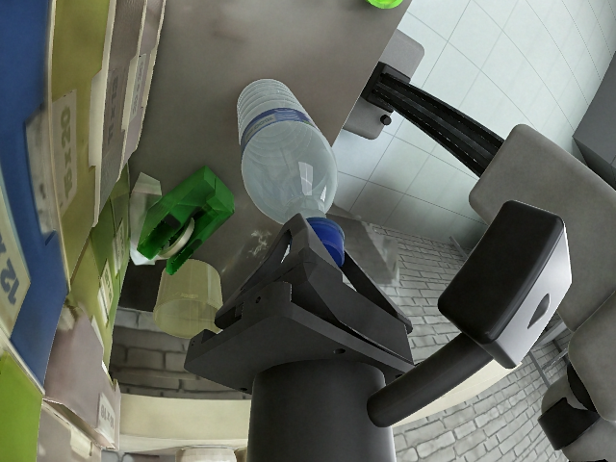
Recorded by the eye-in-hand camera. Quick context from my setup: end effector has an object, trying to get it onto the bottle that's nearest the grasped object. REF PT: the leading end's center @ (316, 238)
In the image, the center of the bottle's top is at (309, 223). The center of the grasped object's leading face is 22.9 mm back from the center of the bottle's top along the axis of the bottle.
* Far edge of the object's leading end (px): (323, 257)
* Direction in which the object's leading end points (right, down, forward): [0.04, -0.65, 0.76]
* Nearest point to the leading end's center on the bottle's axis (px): (317, 245)
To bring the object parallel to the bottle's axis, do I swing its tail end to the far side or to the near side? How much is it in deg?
Far side, 5°
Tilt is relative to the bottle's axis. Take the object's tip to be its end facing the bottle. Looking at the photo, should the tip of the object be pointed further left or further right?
It should be pointed further left.
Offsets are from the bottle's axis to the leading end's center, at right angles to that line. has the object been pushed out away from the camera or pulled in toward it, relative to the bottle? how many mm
pulled in toward the camera, 5.9 mm
